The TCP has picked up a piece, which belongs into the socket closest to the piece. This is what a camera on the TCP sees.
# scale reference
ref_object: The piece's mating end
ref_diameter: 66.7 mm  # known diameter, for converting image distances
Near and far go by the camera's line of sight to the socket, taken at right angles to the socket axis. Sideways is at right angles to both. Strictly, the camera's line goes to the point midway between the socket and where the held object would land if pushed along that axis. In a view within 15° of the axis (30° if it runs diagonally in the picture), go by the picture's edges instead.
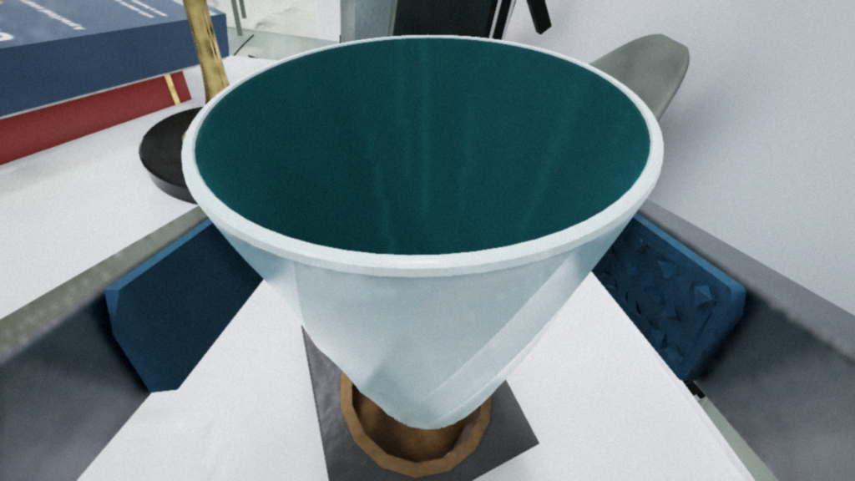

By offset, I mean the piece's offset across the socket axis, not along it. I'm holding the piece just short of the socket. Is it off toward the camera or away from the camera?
It's off away from the camera.
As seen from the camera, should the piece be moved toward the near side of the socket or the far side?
near
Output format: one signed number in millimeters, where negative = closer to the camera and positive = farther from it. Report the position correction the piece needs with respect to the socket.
-3.5
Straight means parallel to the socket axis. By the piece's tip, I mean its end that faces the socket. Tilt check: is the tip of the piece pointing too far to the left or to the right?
right
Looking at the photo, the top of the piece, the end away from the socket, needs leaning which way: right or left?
right
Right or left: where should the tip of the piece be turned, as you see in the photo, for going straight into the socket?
left
